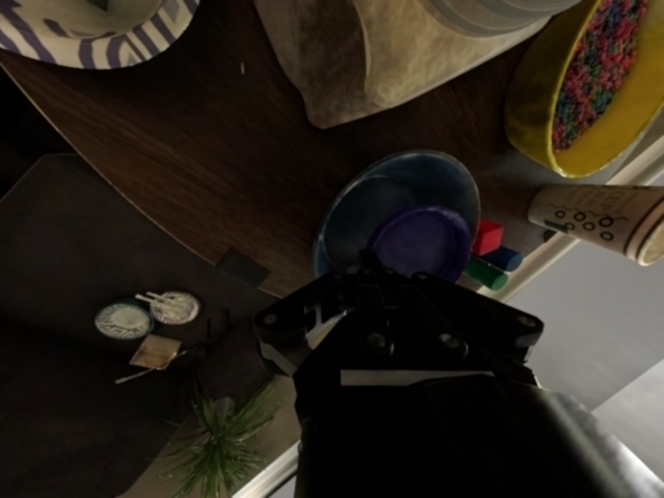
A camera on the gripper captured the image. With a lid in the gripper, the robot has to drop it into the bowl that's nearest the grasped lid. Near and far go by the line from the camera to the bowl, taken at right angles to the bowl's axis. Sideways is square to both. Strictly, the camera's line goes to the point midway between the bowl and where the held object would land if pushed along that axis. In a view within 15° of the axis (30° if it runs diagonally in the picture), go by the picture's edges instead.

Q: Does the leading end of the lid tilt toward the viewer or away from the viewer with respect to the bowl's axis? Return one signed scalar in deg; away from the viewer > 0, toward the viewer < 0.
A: 8
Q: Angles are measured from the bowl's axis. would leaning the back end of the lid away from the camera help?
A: yes
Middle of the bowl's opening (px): (401, 252)
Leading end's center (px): (410, 255)
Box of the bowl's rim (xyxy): [315, 154, 473, 321]
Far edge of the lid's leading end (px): (440, 277)
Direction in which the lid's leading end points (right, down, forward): [-0.18, -0.38, 0.91]
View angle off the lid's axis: 40°
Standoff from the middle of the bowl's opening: 9.1 mm
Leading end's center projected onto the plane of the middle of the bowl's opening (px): (403, 251)
